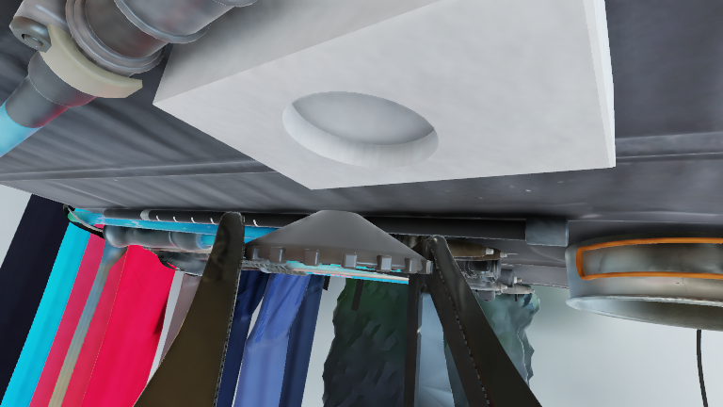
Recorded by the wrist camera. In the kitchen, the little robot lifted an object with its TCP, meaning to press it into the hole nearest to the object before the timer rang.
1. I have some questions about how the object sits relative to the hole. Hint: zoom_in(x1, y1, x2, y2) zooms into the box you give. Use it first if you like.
zoom_in(200, 0, 550, 350)
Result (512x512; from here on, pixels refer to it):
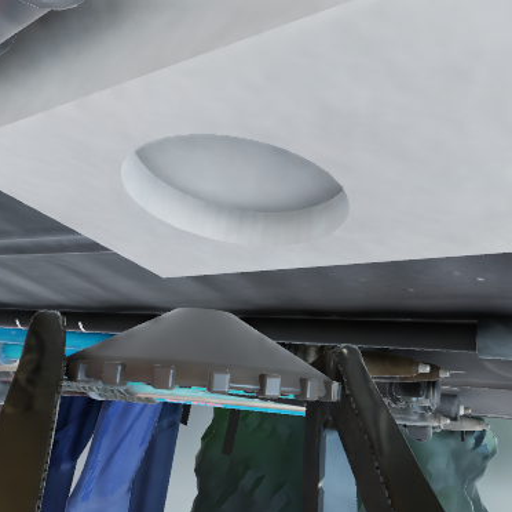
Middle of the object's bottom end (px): (203, 312)
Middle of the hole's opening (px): (234, 200)
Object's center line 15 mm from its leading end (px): (197, 390)
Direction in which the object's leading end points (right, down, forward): [0.08, -0.98, 0.16]
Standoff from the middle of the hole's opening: 25 mm
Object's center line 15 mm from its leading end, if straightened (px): (189, 388)
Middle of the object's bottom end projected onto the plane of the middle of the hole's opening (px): (224, 198)

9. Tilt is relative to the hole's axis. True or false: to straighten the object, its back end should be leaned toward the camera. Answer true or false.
true

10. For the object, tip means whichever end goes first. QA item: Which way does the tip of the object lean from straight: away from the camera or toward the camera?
The tip leans 7.2° toward the camera.
